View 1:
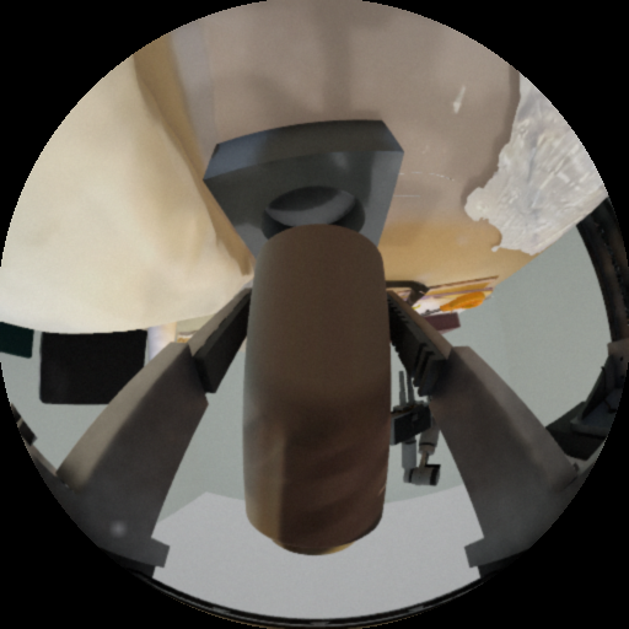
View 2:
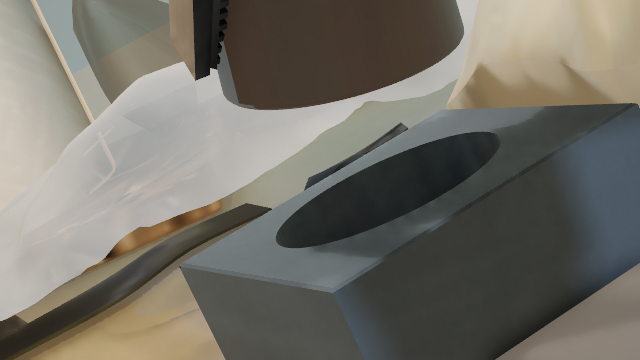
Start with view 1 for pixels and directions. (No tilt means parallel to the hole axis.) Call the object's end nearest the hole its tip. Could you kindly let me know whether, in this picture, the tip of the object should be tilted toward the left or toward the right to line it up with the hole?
The tip should be tilted toward the left.
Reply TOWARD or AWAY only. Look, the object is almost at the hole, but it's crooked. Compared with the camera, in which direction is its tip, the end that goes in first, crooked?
AWAY
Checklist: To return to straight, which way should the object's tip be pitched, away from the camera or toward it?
The tip should be pitched 10° toward the camera.
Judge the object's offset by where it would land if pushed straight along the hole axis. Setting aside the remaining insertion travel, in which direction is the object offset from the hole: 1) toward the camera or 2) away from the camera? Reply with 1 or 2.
1
